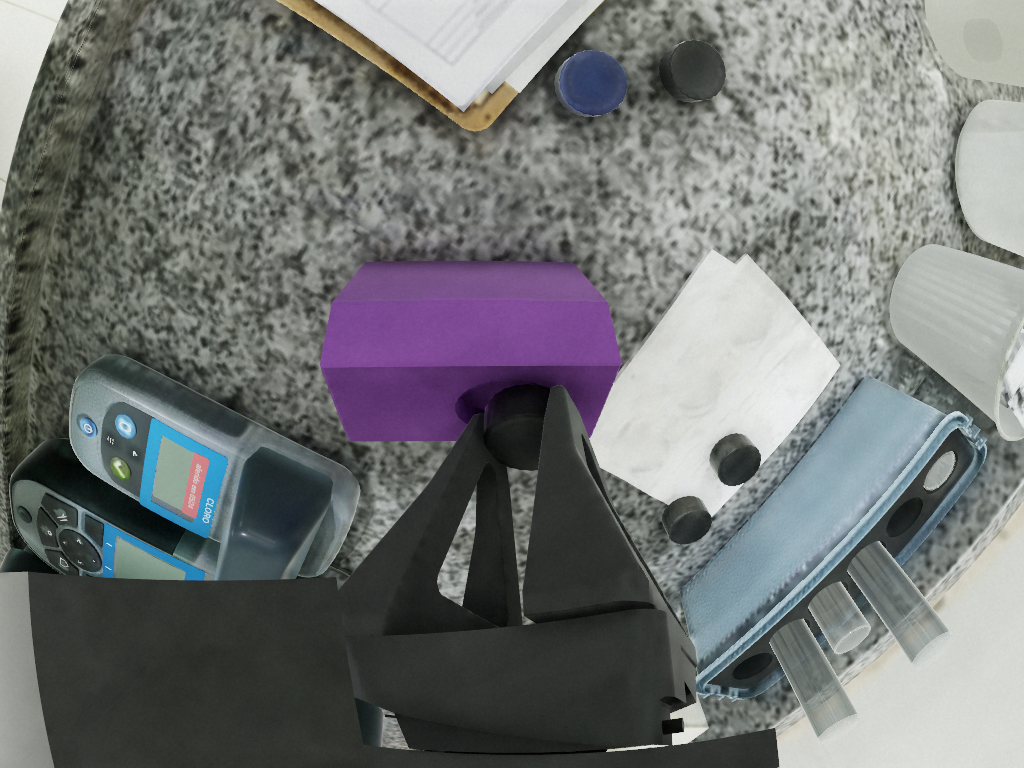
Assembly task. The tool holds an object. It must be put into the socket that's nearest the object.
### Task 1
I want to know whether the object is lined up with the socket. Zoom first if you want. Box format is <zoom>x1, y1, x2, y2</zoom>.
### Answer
<zoom>340, 250, 620, 530</zoom>
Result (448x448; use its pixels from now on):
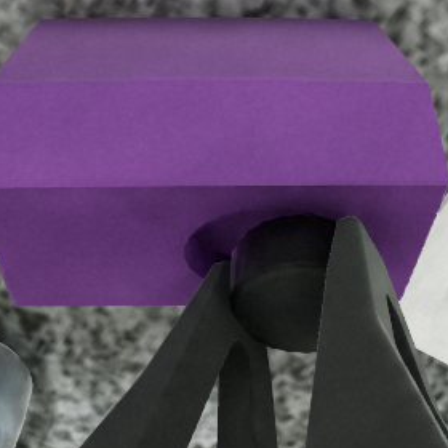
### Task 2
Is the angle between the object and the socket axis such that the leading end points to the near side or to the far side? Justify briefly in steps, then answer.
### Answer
Leading end at [303, 261]
10 mm back along its center line: [302, 301]
If it were straight, that would be at [307, 307]
The difference has a component of 5.4 px to the near side
At about 2.54 px/mm, that's 5.4 / 2.54 = 2.1 mm
Its tail end leans asin(2.1 / 10) = 12° that way, so its leading end points to the far side
Answer: far side
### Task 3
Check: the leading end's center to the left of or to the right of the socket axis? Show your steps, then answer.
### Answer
Leading end at [303, 261], socket at [265, 251]
Gap along the axis ≈ 3.6 mm
Pushed straight in, it lands at [301, 245]
Its miss has a component of 36.9 px right
Scale that way ≈ 5.17 px/mm
Offset = 36.9 / 5.17 = 7.1 mm
Answer: right
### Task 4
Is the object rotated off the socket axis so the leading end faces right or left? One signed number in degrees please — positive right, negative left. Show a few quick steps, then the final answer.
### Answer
Leading end at [303, 261]
10 mm back along its center line: [302, 301]
If it were straight, that would be at [307, 307]
The difference has a component of 4.7 px left
At about 5.46 px/mm, that's 4.7 / 5.46 = 0.9 mm
Its tail end leans asin(0.9 / 10) = 5° that way, so its leading end points right
Answer: +5
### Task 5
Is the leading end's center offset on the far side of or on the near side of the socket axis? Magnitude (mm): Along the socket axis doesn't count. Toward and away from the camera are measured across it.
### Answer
1.4 mm to the near side
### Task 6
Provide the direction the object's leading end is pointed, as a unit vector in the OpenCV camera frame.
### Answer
[0.04, -0.69, 0.72]
